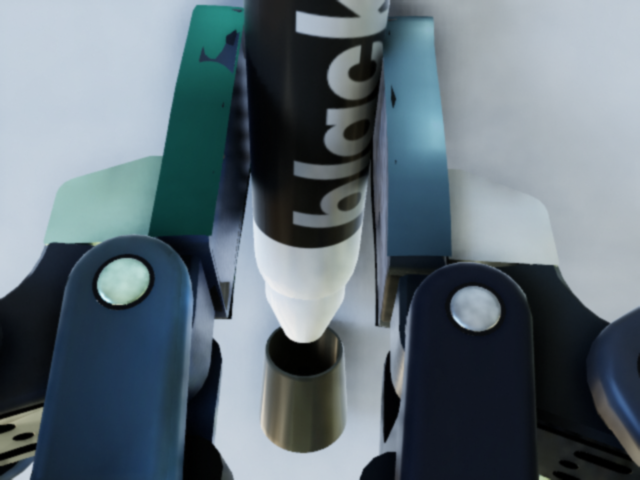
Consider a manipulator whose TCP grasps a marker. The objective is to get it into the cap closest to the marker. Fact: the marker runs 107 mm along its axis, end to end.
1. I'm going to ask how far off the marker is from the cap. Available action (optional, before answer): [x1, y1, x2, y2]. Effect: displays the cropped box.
[140, 50, 460, 370]
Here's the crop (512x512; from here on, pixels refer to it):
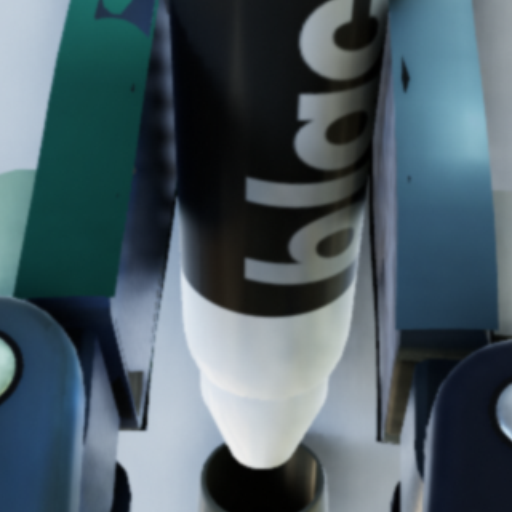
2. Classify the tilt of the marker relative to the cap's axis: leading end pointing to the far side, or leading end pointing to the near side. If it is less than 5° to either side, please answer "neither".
neither
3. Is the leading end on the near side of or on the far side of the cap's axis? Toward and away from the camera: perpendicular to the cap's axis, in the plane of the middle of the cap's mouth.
Near side
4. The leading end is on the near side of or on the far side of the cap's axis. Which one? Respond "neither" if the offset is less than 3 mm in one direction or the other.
neither
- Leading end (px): (262, 442)
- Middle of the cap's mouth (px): (262, 476)
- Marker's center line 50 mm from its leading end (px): (275, 68)
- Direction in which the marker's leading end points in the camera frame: [-0.04, 0.75, 0.66]
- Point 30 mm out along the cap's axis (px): (265, 290)
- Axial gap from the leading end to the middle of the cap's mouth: 8.5 mm
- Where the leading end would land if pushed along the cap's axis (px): (261, 489)
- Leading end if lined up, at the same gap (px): (263, 429)
